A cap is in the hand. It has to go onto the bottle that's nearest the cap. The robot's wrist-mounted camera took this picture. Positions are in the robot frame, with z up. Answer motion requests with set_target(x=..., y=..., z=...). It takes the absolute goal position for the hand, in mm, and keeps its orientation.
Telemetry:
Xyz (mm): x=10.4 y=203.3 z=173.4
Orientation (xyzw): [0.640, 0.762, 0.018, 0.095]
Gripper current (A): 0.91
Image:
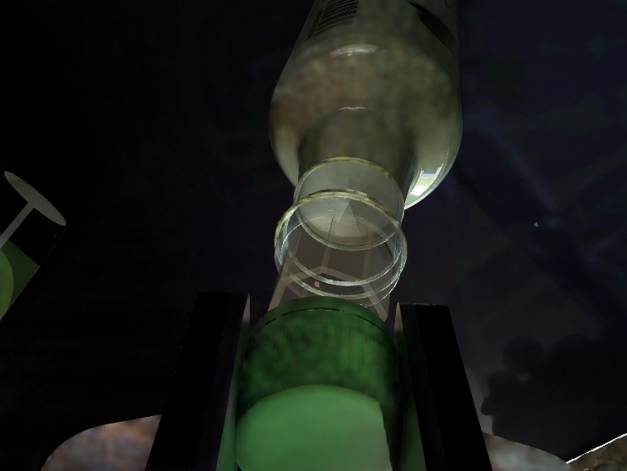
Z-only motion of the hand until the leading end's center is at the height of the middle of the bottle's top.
set_target(x=10.4, y=203.3, z=163.3)
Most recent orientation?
[0.640, 0.762, 0.018, 0.095]
